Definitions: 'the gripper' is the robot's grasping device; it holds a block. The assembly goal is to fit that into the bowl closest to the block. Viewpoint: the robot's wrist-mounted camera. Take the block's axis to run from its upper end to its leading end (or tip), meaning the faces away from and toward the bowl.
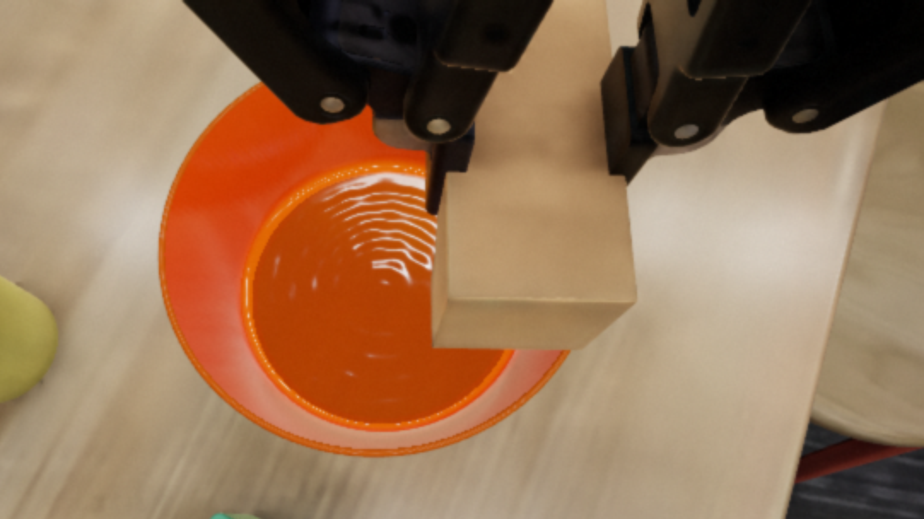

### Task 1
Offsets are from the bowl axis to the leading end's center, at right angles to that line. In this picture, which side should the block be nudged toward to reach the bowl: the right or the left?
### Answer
It should be nudged toward the left.

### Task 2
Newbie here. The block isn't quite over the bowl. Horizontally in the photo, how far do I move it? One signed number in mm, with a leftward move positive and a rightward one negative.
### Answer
+32.2 mm

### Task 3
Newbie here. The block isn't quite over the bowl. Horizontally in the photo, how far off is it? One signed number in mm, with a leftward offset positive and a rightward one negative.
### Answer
-32.2 mm

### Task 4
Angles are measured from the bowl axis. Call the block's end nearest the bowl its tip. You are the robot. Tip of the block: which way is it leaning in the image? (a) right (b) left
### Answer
b

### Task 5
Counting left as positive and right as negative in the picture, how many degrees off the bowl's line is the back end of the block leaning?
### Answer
-3°

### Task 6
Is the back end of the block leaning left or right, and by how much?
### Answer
Right, 3°

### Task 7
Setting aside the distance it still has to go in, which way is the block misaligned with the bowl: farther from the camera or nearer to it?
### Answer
Farther
